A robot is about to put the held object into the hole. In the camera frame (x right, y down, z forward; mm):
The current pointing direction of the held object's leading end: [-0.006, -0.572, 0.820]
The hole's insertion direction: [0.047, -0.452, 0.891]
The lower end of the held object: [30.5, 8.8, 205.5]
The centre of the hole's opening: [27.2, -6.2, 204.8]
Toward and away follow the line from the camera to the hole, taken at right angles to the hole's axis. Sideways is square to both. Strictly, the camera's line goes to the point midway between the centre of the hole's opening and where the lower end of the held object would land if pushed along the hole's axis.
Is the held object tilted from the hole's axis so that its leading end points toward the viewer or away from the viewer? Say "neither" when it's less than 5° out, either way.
Toward

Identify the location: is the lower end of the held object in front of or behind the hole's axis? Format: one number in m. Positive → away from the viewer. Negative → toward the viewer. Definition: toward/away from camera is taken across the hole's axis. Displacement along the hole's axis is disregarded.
0.0141

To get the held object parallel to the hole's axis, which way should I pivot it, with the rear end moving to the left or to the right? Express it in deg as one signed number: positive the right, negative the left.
-1

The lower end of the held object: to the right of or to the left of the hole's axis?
Right
